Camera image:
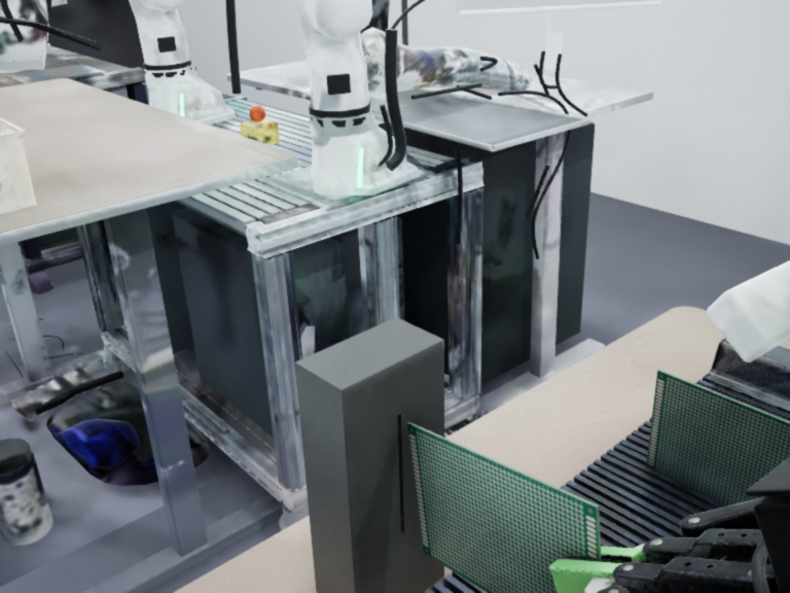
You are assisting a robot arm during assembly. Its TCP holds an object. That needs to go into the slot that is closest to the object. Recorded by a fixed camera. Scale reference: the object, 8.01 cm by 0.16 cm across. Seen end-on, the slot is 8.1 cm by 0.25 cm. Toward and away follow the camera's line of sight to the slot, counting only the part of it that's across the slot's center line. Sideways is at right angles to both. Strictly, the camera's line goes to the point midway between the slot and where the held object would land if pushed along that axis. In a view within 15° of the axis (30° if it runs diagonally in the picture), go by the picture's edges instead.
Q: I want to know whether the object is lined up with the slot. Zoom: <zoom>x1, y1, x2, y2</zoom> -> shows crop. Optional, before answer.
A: <zoom>340, 323, 610, 593</zoom>
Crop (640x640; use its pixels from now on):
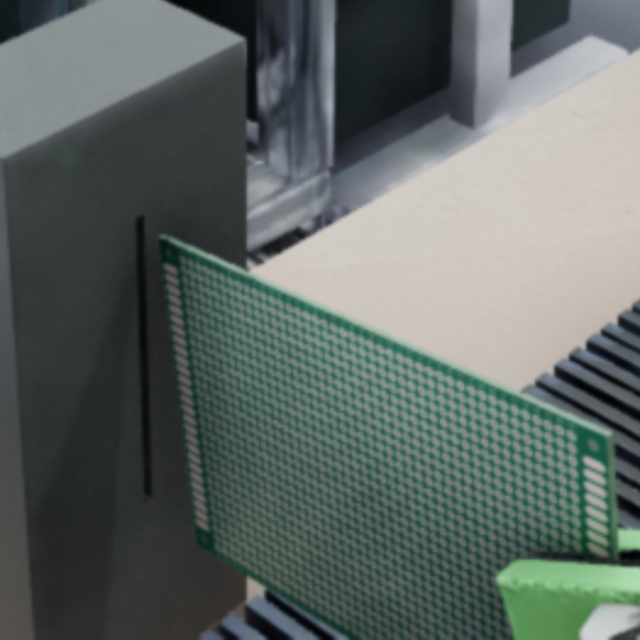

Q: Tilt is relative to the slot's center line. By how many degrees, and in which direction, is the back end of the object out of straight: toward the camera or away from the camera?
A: 8°, toward the camera

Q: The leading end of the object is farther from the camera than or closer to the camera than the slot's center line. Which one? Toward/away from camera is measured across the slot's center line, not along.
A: farther

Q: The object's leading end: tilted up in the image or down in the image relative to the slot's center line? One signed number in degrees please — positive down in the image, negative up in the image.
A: 4

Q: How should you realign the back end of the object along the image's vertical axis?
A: Tilt it down

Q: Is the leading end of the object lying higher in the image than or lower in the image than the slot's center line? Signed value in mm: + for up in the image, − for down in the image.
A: -0.9

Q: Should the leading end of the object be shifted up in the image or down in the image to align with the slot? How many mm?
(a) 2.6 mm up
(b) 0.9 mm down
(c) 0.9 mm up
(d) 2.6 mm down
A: c
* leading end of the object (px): (179, 393)
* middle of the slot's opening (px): (144, 364)
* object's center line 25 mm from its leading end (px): (255, 433)
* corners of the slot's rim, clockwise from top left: (135, 219), (143, 214), (151, 498), (144, 504)
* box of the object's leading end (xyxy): [157, 233, 201, 544]
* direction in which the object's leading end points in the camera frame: [-0.63, -0.17, 0.76]
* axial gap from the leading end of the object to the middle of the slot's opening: 11.4 mm
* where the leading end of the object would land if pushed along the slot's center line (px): (145, 370)
